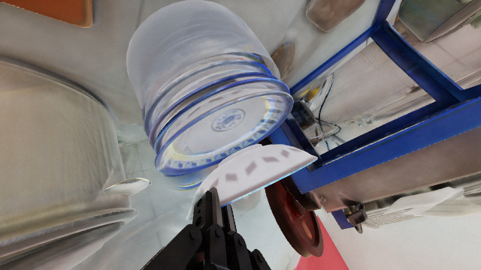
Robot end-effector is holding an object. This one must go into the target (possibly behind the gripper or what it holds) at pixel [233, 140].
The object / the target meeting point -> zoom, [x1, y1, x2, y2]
[120, 0, 360, 240]
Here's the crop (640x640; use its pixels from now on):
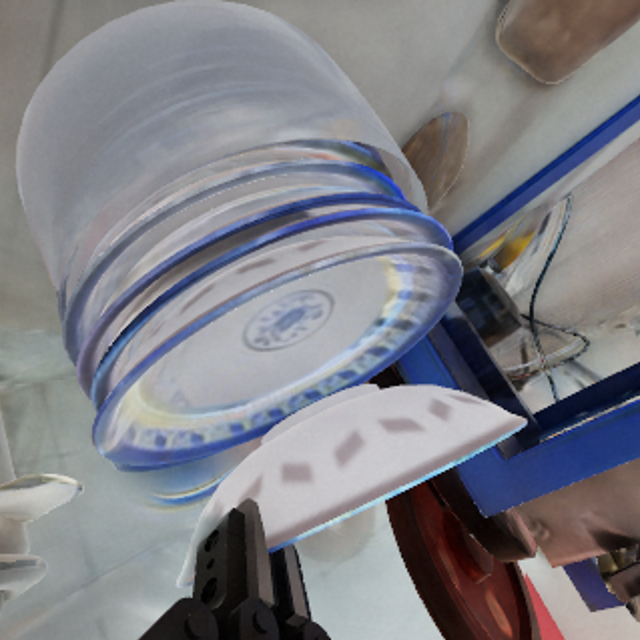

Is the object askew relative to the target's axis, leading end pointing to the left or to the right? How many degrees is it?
1 degree right

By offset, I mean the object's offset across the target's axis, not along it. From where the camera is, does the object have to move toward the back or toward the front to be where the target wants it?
front
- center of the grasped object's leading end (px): (320, 415)
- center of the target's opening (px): (301, 375)
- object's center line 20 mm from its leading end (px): (336, 448)
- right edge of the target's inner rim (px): (450, 301)
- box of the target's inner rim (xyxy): [112, 254, 455, 454]
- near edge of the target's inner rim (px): (262, 296)
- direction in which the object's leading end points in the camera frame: [-0.42, -0.85, 0.32]
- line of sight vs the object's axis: 79 degrees
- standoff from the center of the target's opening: 16.0 mm
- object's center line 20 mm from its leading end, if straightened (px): (337, 448)
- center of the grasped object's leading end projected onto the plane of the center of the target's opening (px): (308, 390)
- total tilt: 1 degree
